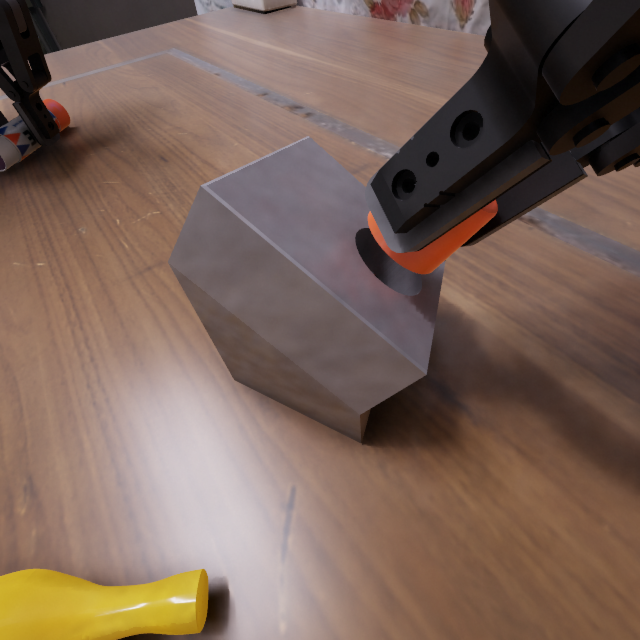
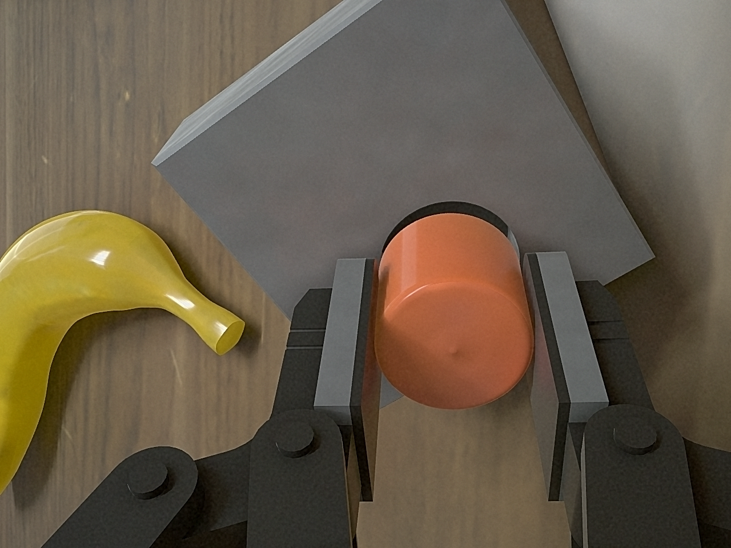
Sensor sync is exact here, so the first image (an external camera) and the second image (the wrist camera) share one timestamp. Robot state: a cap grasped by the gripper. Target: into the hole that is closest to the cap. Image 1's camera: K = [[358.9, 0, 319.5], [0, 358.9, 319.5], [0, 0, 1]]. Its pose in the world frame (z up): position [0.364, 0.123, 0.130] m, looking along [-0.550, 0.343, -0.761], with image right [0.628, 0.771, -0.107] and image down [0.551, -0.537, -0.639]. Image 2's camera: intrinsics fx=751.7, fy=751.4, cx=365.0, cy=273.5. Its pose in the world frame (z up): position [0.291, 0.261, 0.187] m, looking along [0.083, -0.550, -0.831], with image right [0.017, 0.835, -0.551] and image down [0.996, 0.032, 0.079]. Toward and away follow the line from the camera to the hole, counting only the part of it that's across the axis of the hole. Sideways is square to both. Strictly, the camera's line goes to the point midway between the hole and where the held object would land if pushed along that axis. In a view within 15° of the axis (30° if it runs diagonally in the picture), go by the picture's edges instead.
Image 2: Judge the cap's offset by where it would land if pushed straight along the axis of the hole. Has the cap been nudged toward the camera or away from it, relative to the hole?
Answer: Toward it
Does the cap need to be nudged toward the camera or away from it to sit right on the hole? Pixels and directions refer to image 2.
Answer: Away from it
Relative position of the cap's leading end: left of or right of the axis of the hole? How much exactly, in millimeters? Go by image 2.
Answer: Left, 0.5 mm
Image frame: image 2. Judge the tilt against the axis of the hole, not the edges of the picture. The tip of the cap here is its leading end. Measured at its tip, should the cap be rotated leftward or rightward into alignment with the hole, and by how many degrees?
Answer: Leftward, 3°
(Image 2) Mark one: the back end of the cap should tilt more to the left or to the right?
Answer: right
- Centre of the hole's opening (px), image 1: (389, 260)
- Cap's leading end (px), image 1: (402, 240)
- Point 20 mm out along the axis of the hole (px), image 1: (435, 216)
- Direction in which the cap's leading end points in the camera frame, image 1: [-0.51, 0.53, 0.68]
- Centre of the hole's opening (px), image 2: (449, 265)
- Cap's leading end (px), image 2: (448, 277)
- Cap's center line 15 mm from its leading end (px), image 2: (451, 318)
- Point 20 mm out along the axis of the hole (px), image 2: (459, 317)
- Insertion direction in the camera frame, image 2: [0.01, -0.47, 0.88]
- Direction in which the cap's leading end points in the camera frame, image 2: [0.07, -0.48, 0.88]
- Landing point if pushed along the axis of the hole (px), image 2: (445, 258)
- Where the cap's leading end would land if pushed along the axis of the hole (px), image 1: (385, 256)
